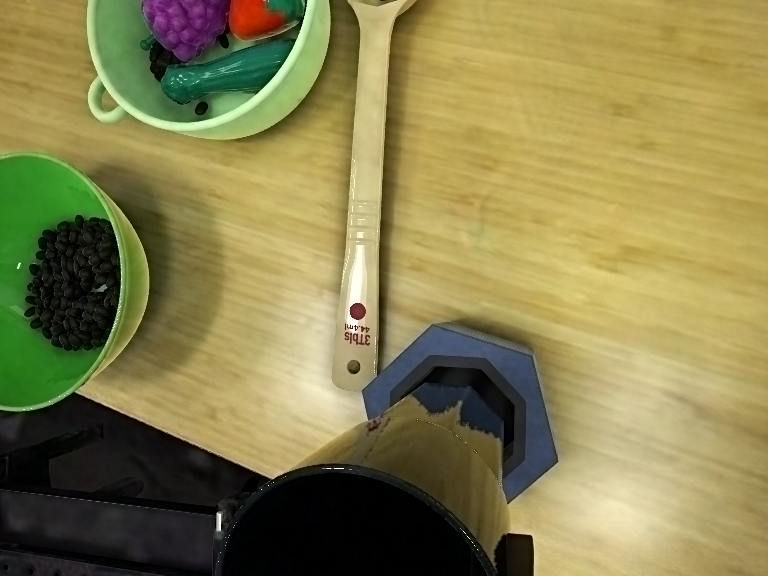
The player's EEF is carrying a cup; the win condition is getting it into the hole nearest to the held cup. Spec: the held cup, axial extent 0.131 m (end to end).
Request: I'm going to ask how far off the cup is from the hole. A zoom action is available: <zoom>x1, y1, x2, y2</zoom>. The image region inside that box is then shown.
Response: <zoom>290, 206, 660, 576</zoom>
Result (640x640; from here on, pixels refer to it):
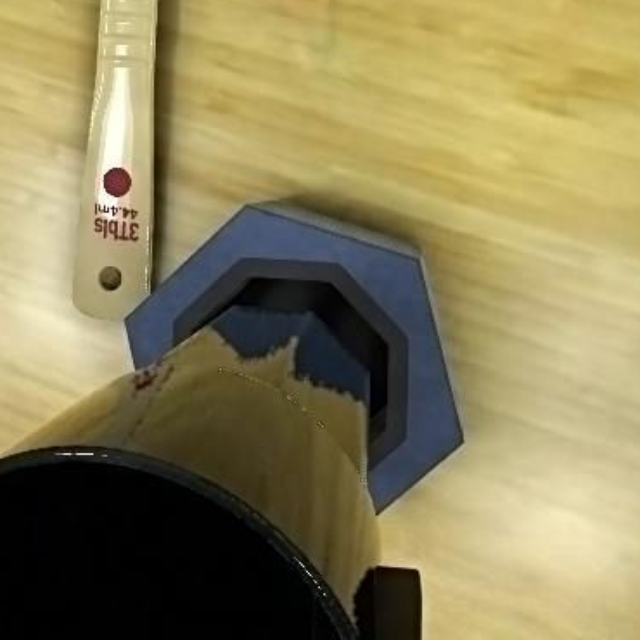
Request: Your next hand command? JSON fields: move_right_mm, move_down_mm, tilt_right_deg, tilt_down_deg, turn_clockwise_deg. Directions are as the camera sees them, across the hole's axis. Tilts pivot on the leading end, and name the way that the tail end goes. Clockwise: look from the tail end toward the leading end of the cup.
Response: {"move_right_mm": -0.6, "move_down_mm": 0.1, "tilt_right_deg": 2, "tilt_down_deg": -7, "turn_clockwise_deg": 0}
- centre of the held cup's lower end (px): (272, 400)
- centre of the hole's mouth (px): (285, 378)
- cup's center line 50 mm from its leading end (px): (231, 477)
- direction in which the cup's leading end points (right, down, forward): [0.29, -0.08, 0.95]
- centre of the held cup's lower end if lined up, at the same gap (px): (270, 400)
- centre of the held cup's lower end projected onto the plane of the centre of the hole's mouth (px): (287, 378)
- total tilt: 7 deg
